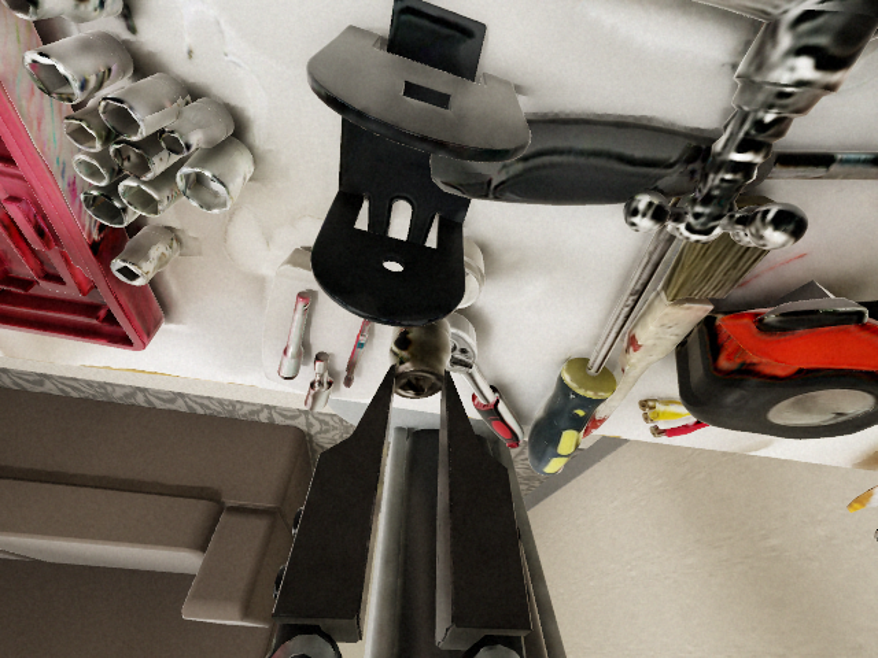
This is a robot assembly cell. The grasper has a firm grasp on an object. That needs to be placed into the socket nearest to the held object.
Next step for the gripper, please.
Move the object 10.6 mm right and 6.0 mm to the far side. Then guide it straight in.

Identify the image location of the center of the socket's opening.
(452, 288)

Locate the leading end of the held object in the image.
(421, 330)

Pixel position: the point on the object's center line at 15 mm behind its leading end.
(418, 366)

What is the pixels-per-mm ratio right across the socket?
2.5

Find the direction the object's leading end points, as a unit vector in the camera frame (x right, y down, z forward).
[0.02, -0.74, 0.67]

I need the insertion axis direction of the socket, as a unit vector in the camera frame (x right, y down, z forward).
[0.04, -0.75, 0.67]

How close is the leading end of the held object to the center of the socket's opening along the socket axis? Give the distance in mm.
29.1 mm

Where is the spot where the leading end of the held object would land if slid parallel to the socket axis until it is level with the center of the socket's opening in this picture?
(426, 275)
